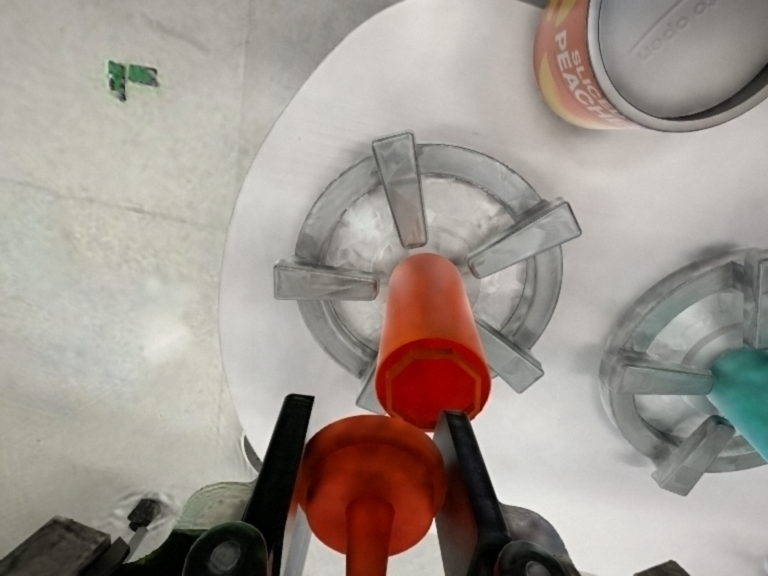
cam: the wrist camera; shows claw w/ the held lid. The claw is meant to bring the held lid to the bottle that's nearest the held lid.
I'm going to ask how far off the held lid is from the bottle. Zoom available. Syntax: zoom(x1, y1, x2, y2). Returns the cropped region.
zoom(220, 256, 540, 576)
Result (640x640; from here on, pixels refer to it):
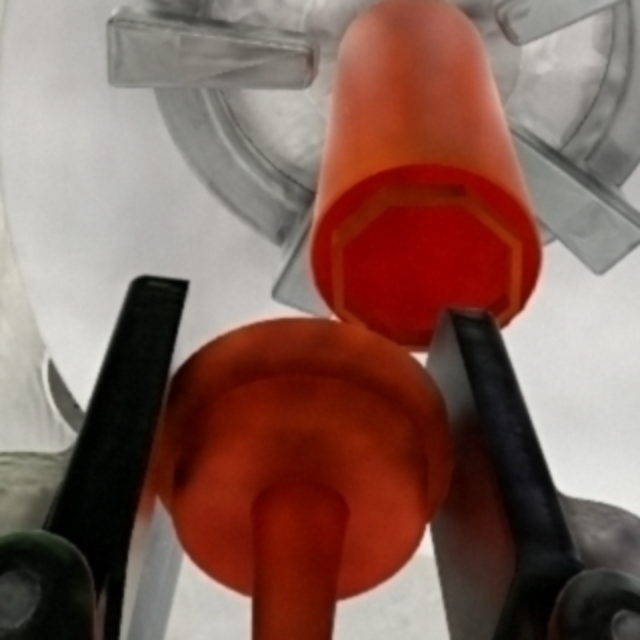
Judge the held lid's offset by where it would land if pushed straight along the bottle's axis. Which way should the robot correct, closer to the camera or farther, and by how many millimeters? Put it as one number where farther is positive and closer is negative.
-3.9 mm
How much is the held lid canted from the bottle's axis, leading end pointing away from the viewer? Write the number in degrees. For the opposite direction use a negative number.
+1
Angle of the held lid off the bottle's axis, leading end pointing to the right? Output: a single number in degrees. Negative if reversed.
-4
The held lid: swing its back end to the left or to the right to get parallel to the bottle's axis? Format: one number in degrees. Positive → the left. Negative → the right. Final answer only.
+4
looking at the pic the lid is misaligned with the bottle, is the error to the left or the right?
to the left
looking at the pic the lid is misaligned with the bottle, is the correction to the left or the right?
to the right
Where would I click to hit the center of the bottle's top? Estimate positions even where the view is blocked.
[426, 278]
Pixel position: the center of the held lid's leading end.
[302, 432]
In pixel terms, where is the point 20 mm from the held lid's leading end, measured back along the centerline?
[301, 591]
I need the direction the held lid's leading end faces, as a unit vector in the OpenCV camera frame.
[-0.02, -0.35, 0.93]
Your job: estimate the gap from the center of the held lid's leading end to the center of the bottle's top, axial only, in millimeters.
25.2 mm
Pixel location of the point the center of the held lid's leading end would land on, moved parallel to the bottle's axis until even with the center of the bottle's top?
[316, 298]
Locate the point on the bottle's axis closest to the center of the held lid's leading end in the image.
[439, 411]
